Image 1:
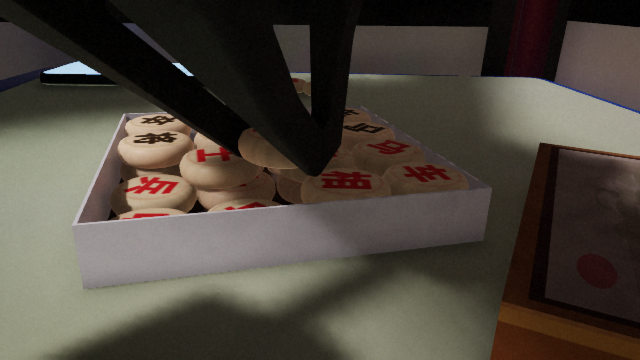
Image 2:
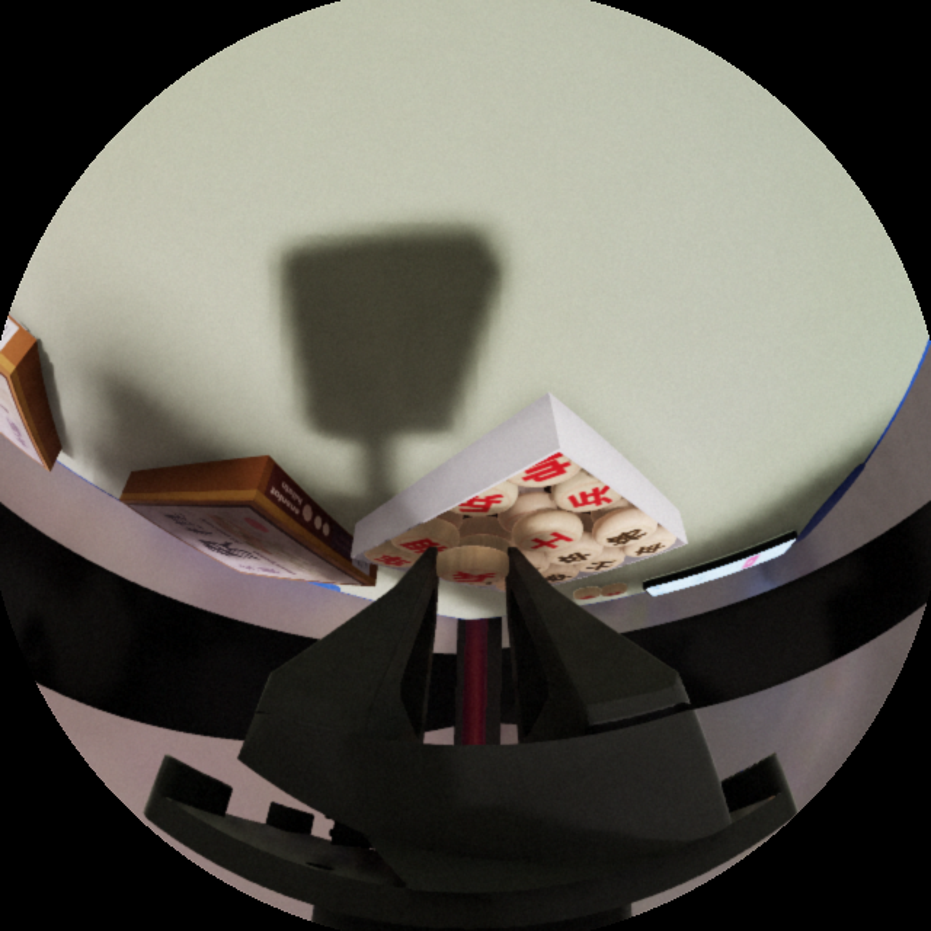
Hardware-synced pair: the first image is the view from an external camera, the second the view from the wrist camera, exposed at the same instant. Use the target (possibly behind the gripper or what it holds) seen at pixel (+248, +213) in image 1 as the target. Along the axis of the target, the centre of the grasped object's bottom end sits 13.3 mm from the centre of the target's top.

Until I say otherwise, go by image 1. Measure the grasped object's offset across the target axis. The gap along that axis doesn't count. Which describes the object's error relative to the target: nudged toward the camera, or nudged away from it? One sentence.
It's nudged away from the camera.

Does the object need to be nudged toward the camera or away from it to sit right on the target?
Toward it

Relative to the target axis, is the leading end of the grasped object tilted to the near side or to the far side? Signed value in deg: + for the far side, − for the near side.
-1

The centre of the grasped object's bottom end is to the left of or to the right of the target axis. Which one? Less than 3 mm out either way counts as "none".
Right

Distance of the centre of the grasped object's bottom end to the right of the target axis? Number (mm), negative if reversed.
10.7
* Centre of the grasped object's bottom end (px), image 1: (283, 157)
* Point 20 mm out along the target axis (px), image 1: (245, 146)
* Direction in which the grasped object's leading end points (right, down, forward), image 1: [-0.04, 0.94, 0.34]
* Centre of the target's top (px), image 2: (478, 503)
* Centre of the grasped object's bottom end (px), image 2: (472, 555)
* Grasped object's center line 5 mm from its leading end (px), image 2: (472, 568)
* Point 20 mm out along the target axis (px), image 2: (478, 561)
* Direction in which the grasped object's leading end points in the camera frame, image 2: [0.01, -0.85, 0.53]
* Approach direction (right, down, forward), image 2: [0.01, -0.84, 0.55]
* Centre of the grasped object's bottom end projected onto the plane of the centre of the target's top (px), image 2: (472, 520)
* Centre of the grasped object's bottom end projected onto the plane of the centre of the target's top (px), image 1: (283, 198)

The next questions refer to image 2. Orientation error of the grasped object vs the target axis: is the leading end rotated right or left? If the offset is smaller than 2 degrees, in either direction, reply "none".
none

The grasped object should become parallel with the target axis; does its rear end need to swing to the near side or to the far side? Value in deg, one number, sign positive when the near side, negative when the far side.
1

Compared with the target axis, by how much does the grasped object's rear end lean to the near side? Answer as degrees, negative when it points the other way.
-1
